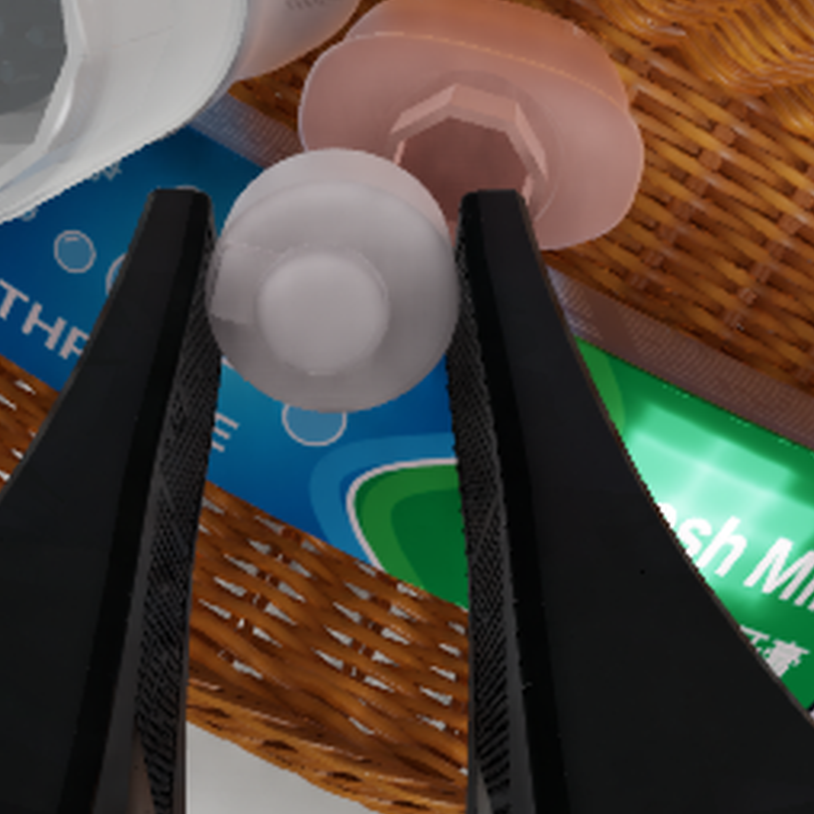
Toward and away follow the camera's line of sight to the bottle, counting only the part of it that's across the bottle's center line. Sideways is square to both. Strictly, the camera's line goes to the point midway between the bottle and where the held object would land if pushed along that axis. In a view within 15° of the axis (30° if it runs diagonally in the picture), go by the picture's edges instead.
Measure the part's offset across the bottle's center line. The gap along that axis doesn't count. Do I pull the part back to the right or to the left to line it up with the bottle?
right

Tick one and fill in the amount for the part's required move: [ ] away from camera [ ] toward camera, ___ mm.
Toward camera, 10.4 mm

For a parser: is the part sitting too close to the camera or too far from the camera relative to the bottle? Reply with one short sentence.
It is too far from the camera.

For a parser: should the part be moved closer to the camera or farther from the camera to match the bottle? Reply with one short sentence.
It should be moved closer to the camera.

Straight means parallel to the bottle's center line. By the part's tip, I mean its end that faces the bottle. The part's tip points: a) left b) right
a

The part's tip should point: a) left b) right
b
